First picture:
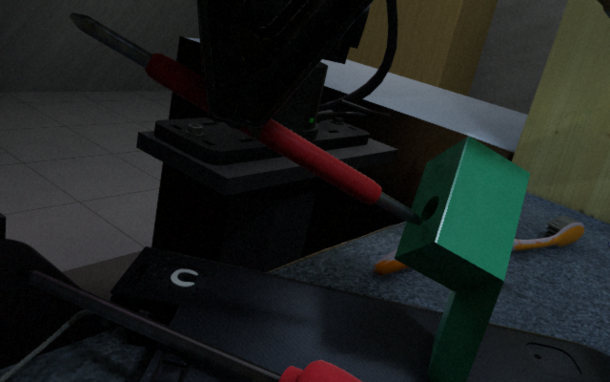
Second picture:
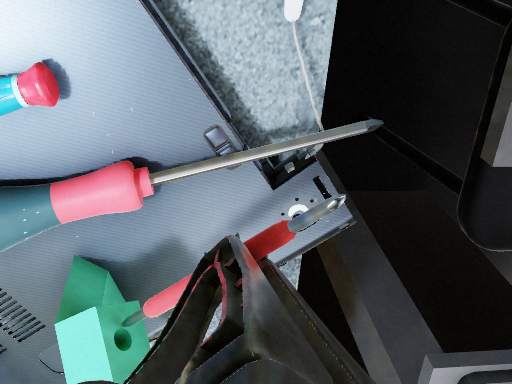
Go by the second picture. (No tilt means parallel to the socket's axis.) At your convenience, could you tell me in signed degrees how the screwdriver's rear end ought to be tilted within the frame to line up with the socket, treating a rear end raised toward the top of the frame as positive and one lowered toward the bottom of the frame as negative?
-5°
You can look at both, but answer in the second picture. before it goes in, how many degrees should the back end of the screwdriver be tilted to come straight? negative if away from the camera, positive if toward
-9°
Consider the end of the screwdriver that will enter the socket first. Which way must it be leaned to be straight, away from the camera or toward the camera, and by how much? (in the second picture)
Toward the camera, 9°
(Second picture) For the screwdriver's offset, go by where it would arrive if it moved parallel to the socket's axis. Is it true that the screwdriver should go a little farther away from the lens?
No
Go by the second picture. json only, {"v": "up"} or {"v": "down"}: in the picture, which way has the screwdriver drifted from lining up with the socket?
{"v": "up"}
